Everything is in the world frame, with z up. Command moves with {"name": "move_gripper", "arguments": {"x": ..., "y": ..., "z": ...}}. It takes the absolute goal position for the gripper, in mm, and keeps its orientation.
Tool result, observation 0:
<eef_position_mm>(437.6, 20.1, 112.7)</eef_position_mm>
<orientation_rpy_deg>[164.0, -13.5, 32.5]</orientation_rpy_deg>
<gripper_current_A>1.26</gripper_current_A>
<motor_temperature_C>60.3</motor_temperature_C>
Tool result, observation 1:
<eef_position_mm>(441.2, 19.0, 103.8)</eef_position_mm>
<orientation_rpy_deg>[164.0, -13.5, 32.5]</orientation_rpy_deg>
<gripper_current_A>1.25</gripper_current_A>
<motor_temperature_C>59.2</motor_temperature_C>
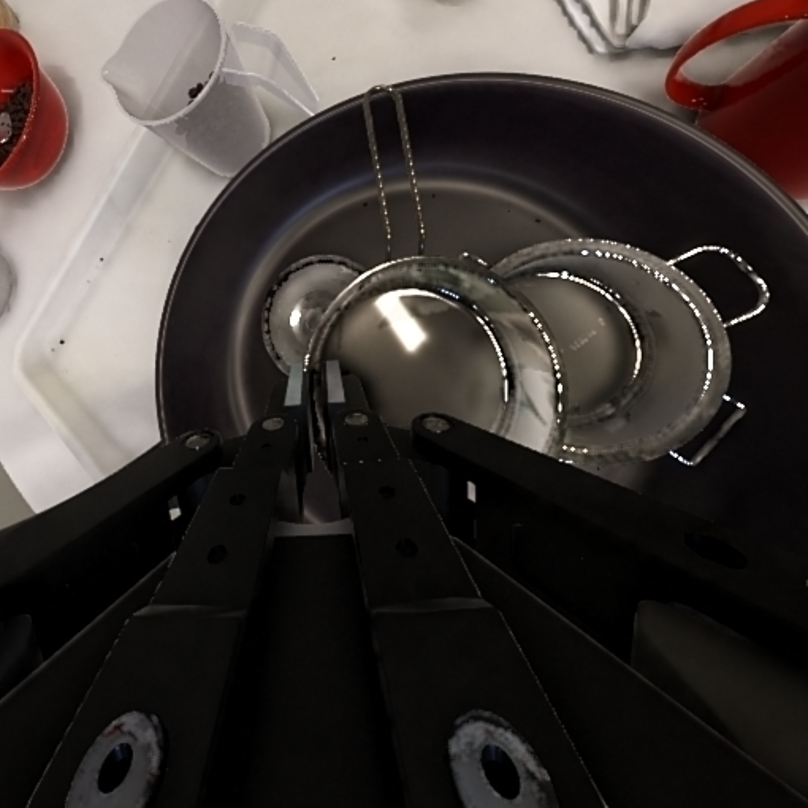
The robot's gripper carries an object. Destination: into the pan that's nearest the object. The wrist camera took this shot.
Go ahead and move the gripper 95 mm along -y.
{"name": "move_gripper", "arguments": {"x": 441.2, "y": -76.0, "z": 103.8}}
